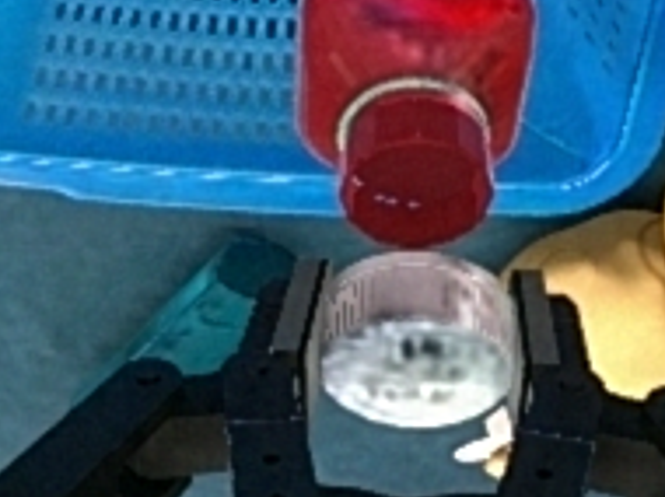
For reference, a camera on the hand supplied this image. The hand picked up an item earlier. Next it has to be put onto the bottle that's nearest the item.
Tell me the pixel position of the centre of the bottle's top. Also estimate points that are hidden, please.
[416, 196]

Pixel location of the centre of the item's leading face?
[417, 314]

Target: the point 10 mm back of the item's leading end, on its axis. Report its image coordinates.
[415, 352]

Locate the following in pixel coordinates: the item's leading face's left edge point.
[322, 312]

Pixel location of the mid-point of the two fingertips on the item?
[417, 314]

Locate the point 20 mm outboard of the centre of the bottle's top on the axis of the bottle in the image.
[419, 264]

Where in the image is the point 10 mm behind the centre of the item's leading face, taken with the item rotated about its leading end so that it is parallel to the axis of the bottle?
[419, 351]

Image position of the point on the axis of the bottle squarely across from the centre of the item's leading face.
[420, 275]

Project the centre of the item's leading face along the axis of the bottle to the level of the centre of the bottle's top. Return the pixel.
[414, 235]

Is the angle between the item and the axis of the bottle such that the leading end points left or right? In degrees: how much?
Right, 3.8 deg

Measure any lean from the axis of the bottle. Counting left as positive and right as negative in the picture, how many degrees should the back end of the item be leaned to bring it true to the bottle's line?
-3.8°

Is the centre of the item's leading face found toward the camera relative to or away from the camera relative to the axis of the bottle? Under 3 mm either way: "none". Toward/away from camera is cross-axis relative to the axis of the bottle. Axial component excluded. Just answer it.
Away

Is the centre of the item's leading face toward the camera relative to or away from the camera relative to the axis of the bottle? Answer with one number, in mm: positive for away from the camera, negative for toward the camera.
13

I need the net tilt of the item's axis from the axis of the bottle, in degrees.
3.9 deg
